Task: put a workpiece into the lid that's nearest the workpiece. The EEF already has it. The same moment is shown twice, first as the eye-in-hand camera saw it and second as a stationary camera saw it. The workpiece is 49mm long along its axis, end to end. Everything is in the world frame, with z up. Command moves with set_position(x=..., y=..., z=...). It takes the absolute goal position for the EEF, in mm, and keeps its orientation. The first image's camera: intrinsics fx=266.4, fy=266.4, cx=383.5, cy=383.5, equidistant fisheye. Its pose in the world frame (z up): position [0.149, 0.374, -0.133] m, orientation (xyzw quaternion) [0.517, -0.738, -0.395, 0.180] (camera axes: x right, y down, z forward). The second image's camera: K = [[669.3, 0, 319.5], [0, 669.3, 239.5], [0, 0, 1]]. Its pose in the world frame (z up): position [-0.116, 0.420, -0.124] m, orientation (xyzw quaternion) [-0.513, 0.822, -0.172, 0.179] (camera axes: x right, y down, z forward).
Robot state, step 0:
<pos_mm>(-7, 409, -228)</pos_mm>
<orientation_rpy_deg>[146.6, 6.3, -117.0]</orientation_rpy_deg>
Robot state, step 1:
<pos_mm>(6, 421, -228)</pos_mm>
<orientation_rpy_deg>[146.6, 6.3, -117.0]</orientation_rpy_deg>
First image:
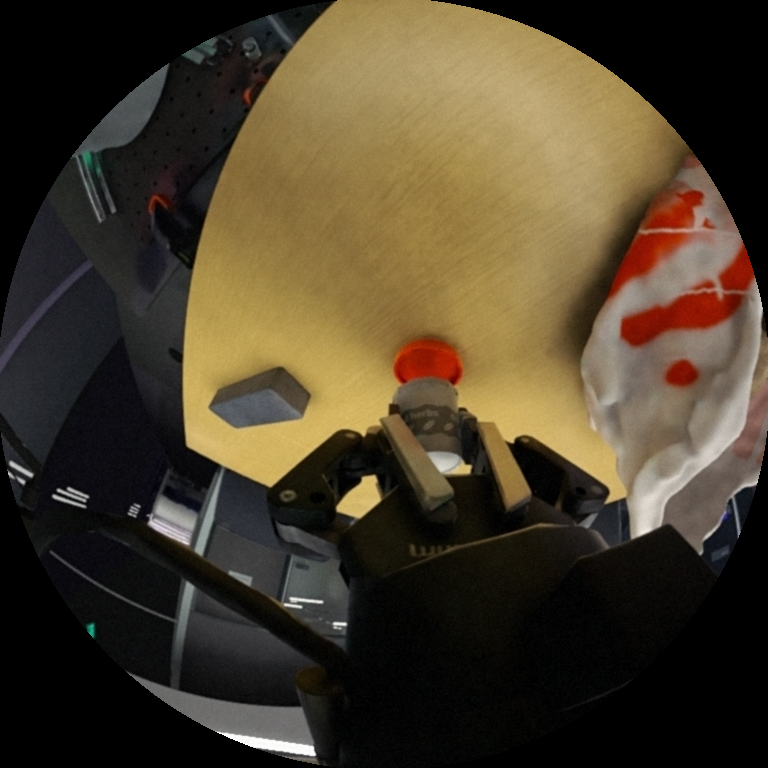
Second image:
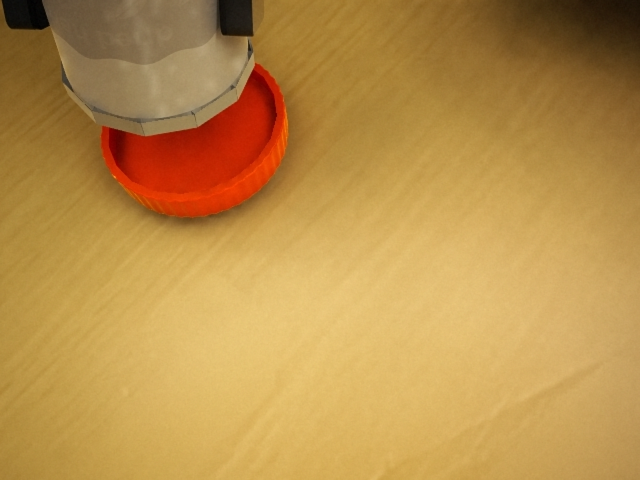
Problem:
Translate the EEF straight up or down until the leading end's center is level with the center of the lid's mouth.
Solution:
set_position(x=6, y=421, z=-252)

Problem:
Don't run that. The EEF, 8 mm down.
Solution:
set_position(x=6, y=421, z=-236)

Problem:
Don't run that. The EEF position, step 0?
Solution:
(-7, 409, -228)
